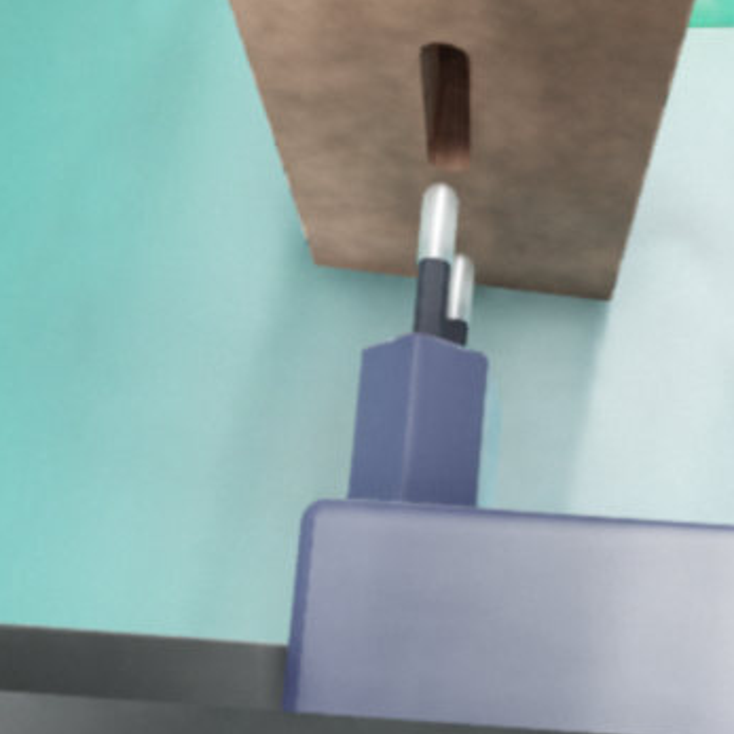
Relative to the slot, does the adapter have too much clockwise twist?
No.
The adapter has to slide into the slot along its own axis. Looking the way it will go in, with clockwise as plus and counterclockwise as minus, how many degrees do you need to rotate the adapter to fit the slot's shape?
+5°
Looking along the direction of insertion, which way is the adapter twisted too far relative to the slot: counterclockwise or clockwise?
counterclockwise
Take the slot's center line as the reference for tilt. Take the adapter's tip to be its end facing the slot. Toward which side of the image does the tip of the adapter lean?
Left
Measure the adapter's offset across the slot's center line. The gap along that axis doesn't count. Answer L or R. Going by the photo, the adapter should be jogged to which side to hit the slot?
L
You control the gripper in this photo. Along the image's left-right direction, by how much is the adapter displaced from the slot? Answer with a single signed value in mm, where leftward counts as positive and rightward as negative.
-2.2 mm
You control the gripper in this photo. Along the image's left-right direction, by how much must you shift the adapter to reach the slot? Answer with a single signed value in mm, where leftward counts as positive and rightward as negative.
+2.2 mm
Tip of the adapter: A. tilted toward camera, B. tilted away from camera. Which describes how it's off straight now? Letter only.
A
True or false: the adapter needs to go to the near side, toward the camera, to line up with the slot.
True
